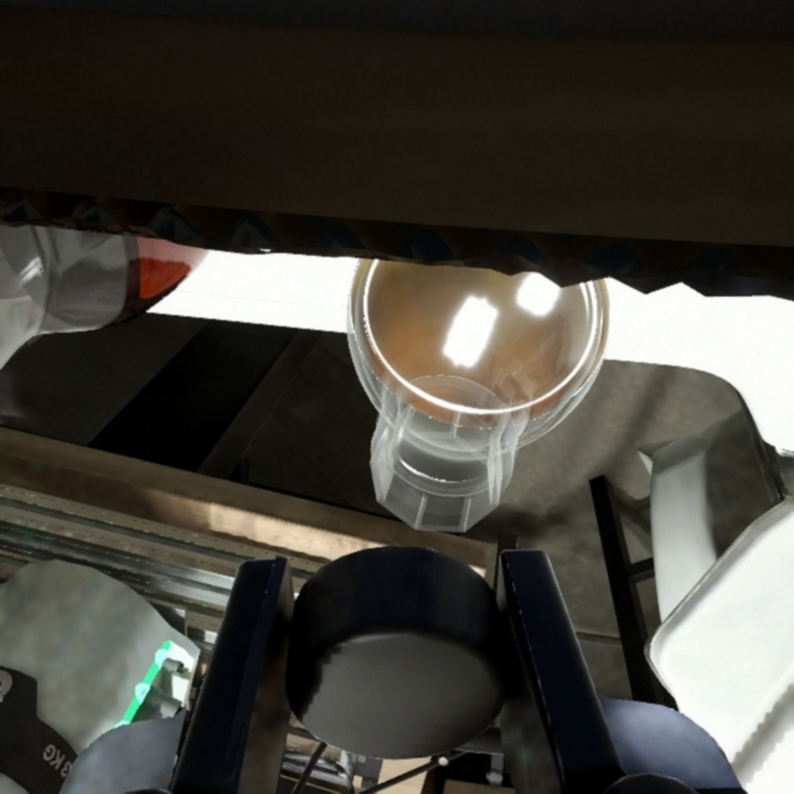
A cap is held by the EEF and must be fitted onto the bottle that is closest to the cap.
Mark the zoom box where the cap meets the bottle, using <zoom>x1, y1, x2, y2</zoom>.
<zoom>160, 260, 640, 740</zoom>
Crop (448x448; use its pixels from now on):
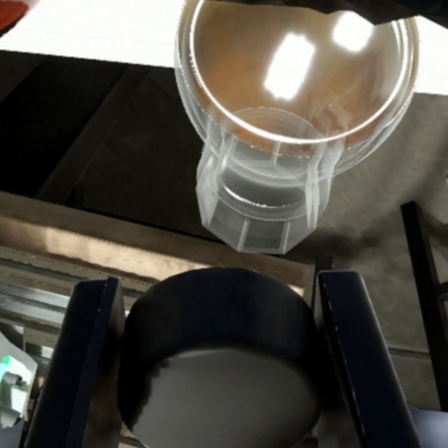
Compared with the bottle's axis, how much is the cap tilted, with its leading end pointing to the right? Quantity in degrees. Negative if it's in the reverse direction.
-11
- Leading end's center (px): [220, 335]
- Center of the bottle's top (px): [254, 208]
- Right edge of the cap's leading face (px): [314, 346]
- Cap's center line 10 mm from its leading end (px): [220, 392]
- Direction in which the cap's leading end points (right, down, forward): [0.00, -0.54, 0.84]
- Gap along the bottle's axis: 31.8 mm
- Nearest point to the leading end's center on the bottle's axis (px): [222, 337]
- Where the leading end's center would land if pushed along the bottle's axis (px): [253, 207]
